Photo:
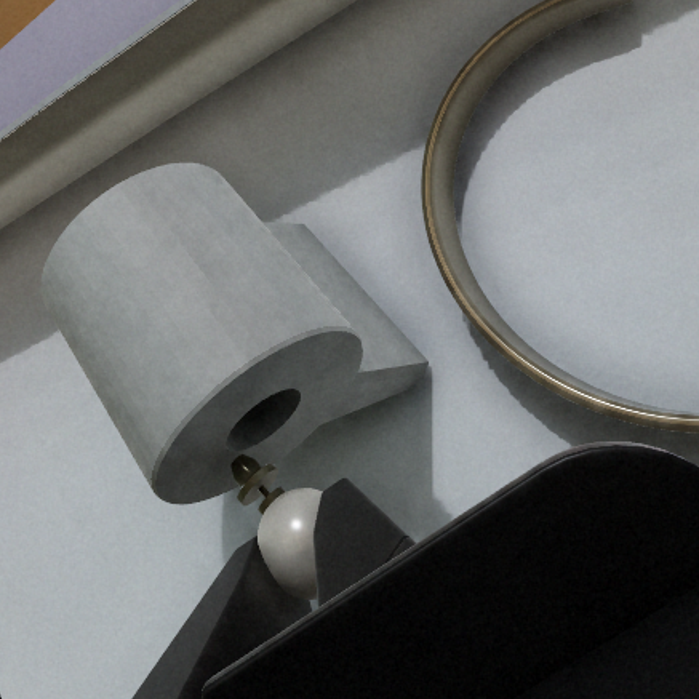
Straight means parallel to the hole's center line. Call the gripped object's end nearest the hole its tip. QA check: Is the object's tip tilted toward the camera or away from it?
The tip is tilted 3.6° toward the camera.
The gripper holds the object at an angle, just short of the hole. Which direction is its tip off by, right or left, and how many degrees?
Left, 6.8 degrees
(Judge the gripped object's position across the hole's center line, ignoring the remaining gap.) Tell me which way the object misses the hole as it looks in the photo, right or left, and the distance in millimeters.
Left, 6.2 millimeters
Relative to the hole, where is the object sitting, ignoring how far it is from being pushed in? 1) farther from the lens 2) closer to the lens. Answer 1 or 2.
1
